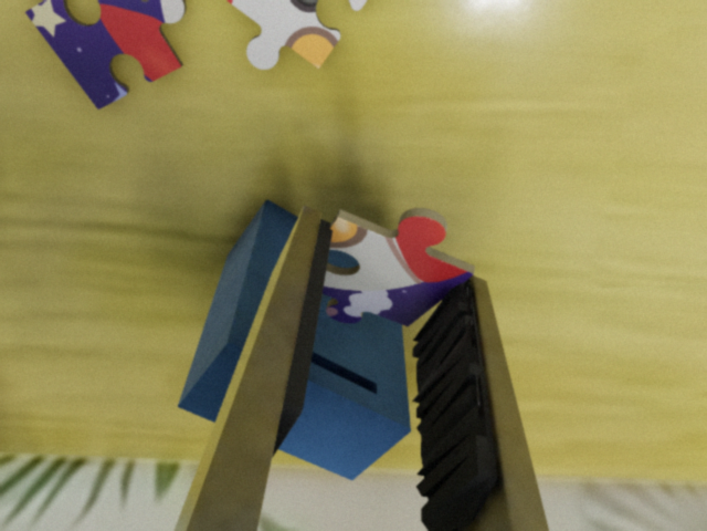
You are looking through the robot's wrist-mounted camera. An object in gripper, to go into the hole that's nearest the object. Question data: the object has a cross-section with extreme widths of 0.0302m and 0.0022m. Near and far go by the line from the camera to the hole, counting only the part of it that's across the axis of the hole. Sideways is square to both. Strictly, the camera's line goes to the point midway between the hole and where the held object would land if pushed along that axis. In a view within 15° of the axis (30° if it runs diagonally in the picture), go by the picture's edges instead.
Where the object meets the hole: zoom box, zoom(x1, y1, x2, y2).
zoom(130, 30, 530, 430)
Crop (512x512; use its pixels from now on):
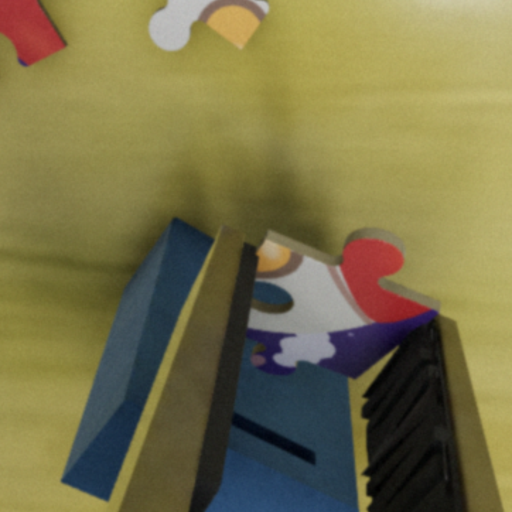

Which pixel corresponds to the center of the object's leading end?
(266, 367)

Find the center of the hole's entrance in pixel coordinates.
(253, 428)

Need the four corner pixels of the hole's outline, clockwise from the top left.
(188, 389), (315, 452), (315, 466), (186, 402)

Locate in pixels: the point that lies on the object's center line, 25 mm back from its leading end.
(315, 314)

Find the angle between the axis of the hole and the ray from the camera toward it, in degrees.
52

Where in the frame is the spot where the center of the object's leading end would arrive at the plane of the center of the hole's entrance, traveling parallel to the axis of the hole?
(232, 405)

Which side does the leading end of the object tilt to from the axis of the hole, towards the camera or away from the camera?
away

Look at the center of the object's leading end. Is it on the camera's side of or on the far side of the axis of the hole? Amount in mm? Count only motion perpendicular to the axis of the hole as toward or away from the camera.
1 mm to the far side

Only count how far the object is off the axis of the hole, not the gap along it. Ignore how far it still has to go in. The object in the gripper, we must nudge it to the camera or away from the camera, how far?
To the camera, 1 mm.

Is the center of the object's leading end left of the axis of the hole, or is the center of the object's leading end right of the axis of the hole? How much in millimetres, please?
7 mm left

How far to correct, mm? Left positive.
-7 mm
